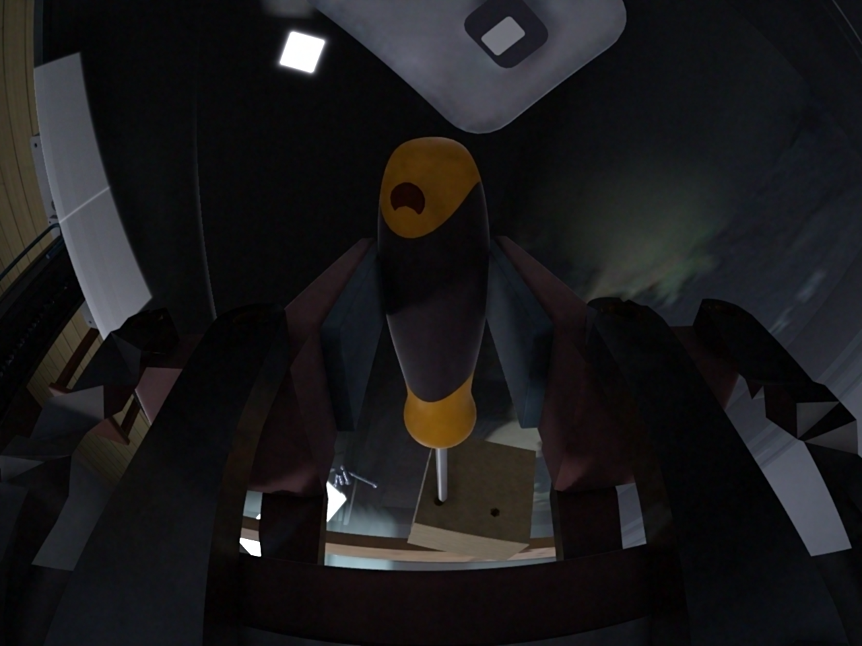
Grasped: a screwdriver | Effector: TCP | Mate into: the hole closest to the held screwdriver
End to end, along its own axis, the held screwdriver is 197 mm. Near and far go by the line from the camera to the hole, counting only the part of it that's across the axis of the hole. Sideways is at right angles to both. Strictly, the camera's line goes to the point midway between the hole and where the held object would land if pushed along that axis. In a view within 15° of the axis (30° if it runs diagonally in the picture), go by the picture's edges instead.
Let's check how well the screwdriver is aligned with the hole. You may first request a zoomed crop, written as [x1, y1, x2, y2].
[380, 420, 480, 520]
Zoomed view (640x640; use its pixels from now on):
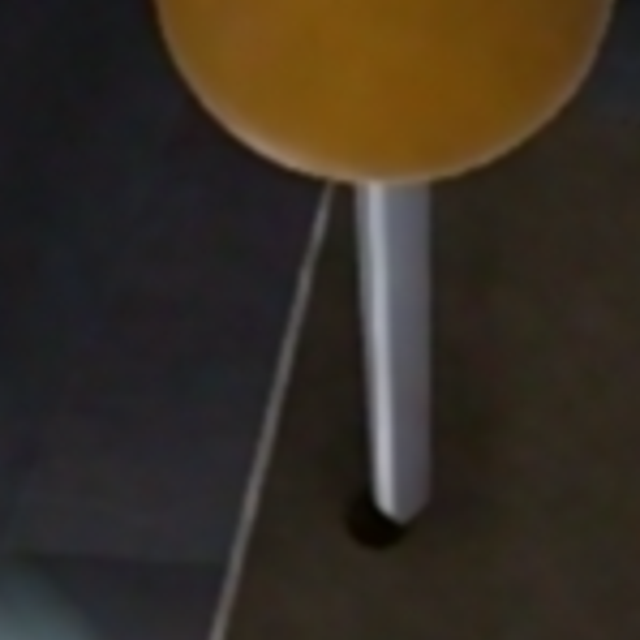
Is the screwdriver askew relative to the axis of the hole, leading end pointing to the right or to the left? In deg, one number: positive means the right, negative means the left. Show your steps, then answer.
Leading end at x=402, y=514
50 mm back along its center line: x=397, y=279
If it were straight, that would be at x=504, y=295
The difference has a component of 104.8 px to the left
At about 12.96 px/mm, that's 104.8 / 12.96 = 8.1 mm
Its rear end leans asin(8.1 / 50) = 9° that way, so its leading end points to the right
=> 9
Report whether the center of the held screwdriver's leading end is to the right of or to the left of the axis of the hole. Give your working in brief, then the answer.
Leading end at x=402, y=514, hole at x=378, y=518
Gap along the axis ≈ 1.7 mm
Pushed straight in, it lands at x=399, y=520
Its miss has a component of 20.2 px to the right
Scale that way ≈ 10.5 px/mm
Offset = 20.2 / 10.5 = 1.9 mm
=> right
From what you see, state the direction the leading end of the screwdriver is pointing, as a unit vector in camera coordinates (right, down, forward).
[0.03, 0.75, 0.66]
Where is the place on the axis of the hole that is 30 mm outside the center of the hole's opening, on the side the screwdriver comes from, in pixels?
x=431, y=400
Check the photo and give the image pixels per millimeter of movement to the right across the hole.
10.5
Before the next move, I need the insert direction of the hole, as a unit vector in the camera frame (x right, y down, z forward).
[-0.13, 0.73, 0.68]
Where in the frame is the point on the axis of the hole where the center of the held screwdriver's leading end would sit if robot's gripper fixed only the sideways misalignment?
x=381, y=512
